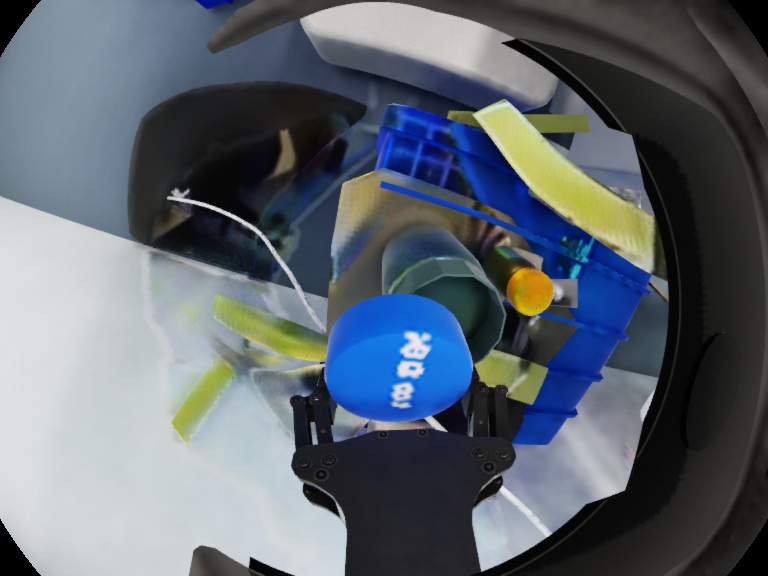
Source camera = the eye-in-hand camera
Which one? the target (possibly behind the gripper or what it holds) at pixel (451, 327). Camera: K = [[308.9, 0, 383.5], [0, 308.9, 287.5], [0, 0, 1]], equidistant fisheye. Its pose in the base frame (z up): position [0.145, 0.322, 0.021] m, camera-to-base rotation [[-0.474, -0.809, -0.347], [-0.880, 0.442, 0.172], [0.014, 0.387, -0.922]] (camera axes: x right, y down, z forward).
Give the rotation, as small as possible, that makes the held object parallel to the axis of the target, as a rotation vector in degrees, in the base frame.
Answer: [5, 10, 0]
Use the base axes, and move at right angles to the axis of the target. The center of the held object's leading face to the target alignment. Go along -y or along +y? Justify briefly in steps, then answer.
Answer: Move right ≈ 33.1 mm, along [-0.23, -0.97, 0.00]
Move farther from the camera ≈ 1.9 mm, along [-0.97, 0.23, 0.00]
y: 33.1 × -0.97 + 1.9 × 0.23 = -31.7 mm
Answer: -y
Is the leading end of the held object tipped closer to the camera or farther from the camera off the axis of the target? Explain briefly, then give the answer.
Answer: If it were straight, the held object would be seen about 34° from end-on
It's seen about 45° from end-on
Its tail end leans 45 - 34 = 11° farther from the camera, so its leading end points closer to the camera
Answer: Closer
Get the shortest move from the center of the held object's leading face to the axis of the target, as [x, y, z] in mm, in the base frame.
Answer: [-9.3, -31.8, 0.0]
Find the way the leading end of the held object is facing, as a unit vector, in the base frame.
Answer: [0.18, -0.08, -0.98]
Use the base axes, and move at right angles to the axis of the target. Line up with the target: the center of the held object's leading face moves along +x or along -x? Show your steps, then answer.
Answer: Move right ≈ 33.1 mm, along [-0.23, -0.97, 0.00]
Move farther from the camera ≈ 1.9 mm, along [-0.97, 0.23, 0.00]
x: 33.1 × -0.23 + 1.9 × -0.97 = -9.5 mm
Answer: -x
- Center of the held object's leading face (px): [395, 347]
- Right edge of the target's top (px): [506, 312]
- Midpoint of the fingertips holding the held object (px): [397, 371]
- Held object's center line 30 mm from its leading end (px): [399, 391]
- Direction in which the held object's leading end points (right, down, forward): [-0.03, -0.56, 0.83]
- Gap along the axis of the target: 9.1 mm
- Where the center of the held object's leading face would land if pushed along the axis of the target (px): [395, 338]
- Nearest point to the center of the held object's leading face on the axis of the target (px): [455, 335]
